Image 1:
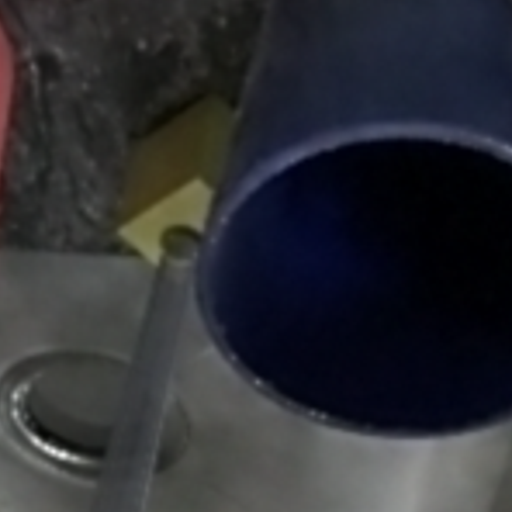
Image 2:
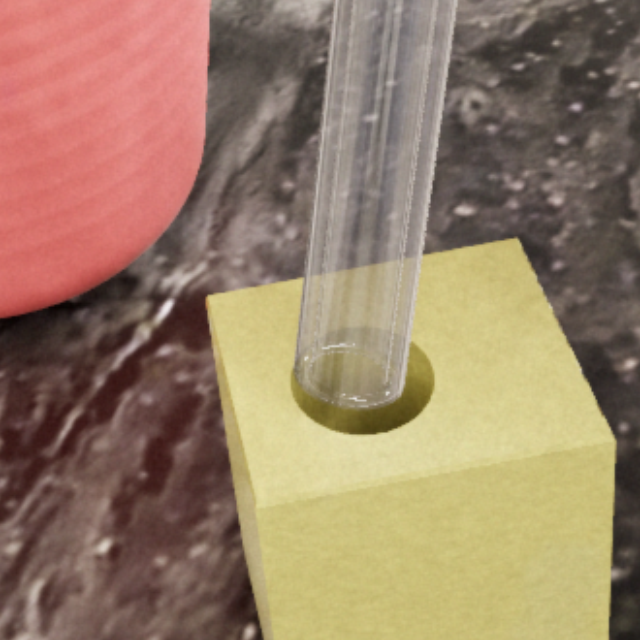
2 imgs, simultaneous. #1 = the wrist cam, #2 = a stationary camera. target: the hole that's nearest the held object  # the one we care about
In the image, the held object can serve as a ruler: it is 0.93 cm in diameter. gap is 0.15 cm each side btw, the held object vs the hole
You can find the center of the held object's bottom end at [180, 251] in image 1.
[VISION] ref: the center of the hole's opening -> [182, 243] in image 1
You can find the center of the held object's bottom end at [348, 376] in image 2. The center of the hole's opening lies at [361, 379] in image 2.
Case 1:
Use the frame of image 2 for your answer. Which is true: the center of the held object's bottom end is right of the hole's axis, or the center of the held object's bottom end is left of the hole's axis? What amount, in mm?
1.1 mm left
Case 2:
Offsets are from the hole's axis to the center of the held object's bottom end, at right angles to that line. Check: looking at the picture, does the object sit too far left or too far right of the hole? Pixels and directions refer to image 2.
Too far left
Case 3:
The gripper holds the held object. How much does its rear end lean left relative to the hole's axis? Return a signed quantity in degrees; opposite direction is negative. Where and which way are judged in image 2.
-10
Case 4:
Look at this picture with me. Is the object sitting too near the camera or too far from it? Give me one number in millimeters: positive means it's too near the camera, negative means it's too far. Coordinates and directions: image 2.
+1.0 mm
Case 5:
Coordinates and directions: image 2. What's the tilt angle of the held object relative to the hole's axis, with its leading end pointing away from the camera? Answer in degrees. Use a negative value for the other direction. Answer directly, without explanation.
-13
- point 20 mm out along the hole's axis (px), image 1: [171, 296]
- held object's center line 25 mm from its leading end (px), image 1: [170, 295]
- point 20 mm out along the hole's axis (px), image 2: [347, 203]
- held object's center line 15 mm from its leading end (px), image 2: [367, 221]
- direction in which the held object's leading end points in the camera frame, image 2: [-0.05, 0.93, 0.36]
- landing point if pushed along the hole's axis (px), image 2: [349, 389]
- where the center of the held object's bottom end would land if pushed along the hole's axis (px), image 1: [181, 247]
